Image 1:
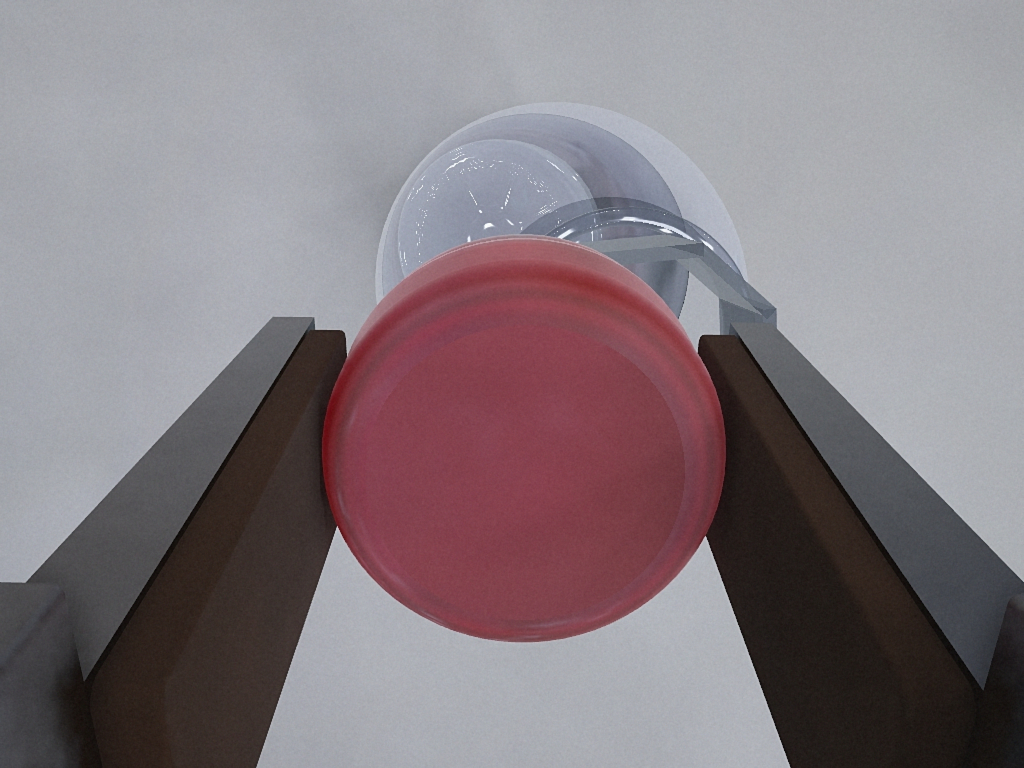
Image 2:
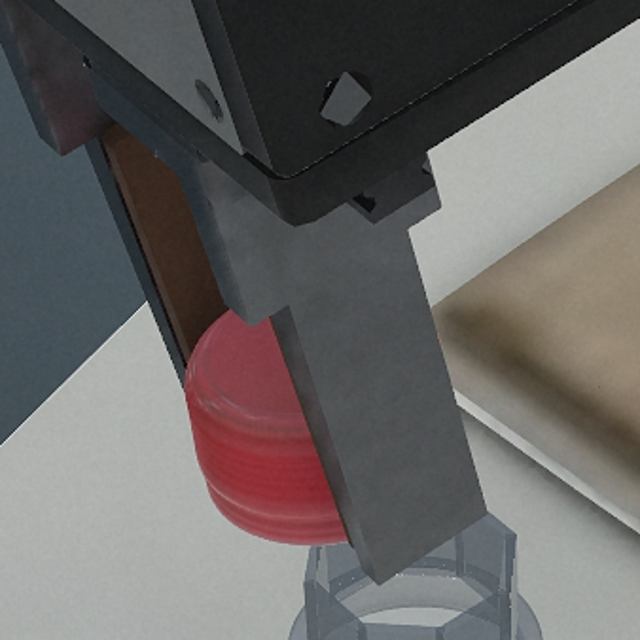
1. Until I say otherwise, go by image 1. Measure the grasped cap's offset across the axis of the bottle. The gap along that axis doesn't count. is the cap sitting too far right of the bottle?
no

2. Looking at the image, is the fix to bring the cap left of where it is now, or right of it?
The fix is to bring it right.

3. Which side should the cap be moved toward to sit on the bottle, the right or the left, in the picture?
right

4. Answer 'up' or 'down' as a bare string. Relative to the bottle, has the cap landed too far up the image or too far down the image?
down

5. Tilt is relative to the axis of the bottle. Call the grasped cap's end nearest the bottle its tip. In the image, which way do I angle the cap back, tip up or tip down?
Tip down

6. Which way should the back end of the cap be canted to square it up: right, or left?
It should be canted right.

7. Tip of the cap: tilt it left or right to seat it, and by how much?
Left by 5.3°
